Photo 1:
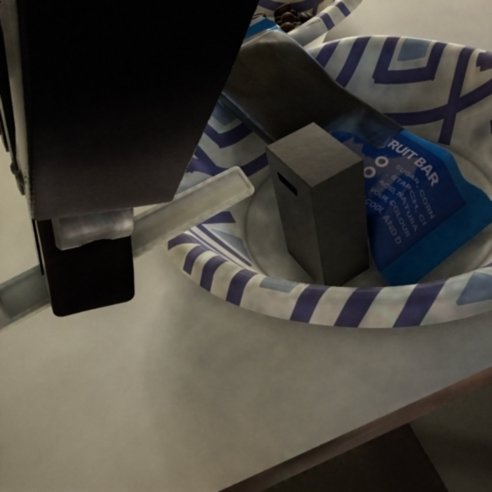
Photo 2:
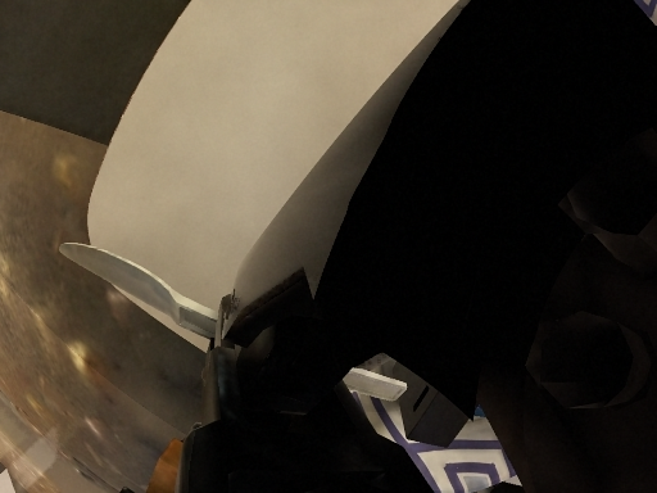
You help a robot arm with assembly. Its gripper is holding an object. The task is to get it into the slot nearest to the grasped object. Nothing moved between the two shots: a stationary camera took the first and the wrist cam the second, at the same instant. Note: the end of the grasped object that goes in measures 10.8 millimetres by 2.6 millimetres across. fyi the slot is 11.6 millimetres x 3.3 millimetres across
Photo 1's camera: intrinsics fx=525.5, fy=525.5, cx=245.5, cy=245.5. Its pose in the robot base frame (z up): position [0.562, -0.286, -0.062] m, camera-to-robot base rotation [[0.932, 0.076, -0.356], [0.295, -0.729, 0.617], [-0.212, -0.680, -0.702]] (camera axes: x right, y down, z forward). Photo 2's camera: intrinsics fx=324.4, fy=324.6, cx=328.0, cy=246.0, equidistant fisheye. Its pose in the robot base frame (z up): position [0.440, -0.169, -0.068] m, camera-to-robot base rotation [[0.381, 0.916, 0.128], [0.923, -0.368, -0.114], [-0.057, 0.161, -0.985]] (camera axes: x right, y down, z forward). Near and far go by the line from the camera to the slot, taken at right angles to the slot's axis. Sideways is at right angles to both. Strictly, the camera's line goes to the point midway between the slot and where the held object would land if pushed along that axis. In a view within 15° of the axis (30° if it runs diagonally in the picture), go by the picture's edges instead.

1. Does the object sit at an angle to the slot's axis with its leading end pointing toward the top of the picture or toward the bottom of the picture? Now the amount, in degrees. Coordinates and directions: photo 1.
up, 1°
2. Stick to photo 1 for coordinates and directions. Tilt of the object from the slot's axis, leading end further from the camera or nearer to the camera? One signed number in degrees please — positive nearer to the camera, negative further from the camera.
0
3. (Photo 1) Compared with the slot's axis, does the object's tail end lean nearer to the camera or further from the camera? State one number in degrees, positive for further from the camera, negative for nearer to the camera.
0
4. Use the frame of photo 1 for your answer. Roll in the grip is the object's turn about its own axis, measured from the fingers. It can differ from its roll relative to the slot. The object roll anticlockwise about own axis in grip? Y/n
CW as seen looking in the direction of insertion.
no
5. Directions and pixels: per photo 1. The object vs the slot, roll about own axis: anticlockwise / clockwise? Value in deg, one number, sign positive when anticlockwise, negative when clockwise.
-23
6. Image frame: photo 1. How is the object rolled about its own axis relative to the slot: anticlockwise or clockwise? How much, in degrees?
clockwise, 23°
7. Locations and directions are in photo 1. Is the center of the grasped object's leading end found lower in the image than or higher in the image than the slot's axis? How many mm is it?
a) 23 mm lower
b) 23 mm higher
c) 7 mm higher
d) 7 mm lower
c
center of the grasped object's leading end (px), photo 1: (247, 178)
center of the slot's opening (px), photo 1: (287, 184)
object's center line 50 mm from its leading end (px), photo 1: (93, 261)
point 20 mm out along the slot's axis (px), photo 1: (230, 214)
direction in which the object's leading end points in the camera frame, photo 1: [0.85, -0.48, 0.20]
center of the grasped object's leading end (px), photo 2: (401, 392)
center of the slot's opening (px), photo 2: (420, 398)
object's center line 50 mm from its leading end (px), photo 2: (256, 342)
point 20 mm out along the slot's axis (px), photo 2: (370, 383)
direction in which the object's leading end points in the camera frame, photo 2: [0.93, 0.36, 0.00]
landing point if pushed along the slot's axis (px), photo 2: (429, 400)
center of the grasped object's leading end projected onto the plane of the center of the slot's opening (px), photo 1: (277, 162)
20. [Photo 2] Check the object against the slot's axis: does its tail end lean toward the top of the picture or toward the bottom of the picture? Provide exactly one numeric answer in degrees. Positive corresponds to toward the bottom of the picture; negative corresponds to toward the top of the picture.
0
